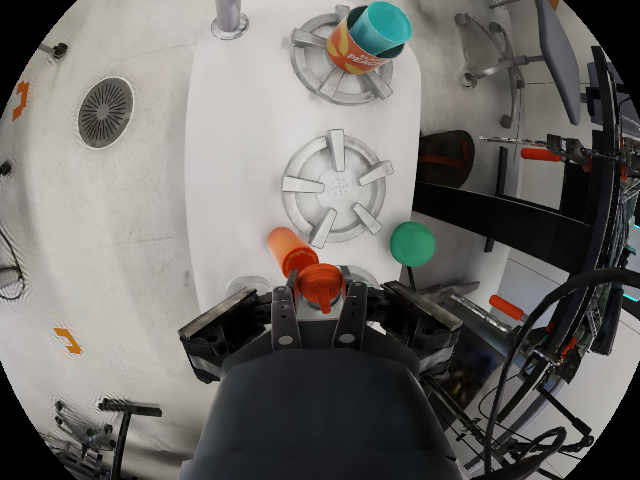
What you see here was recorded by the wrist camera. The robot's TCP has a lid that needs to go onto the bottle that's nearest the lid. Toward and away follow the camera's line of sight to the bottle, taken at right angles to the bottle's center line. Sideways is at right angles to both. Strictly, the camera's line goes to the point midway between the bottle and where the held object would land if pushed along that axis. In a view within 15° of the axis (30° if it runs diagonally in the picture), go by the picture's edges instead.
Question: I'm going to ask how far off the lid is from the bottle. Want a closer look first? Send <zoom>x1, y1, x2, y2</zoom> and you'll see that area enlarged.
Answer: <zoom>260, 230, 370, 340</zoom>
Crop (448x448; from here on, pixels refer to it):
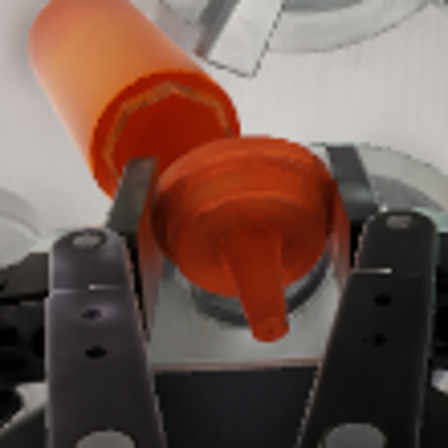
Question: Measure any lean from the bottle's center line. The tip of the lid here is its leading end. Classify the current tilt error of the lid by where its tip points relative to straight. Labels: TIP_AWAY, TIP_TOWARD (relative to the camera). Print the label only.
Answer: TIP_TOWARD
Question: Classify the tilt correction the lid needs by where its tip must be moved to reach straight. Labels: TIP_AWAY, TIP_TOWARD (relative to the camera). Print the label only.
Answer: TIP_AWAY
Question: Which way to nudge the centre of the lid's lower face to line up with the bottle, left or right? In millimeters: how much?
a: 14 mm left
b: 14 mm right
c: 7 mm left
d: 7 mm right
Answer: c
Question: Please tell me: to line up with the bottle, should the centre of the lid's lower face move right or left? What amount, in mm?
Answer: left, 7 mm
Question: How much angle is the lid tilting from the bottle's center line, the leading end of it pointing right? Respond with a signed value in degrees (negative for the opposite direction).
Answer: +18.3
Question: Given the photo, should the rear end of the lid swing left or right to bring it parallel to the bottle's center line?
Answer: right
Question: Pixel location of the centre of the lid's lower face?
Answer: [243, 202]
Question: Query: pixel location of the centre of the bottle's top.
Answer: [172, 150]
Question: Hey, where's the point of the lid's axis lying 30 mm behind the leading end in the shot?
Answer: [259, 331]
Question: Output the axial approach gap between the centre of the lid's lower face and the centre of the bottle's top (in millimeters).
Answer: 31 mm
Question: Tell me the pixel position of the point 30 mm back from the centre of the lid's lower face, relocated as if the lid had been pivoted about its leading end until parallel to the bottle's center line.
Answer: [300, 287]
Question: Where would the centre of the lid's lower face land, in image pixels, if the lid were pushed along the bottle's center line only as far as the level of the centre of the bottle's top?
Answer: [199, 136]
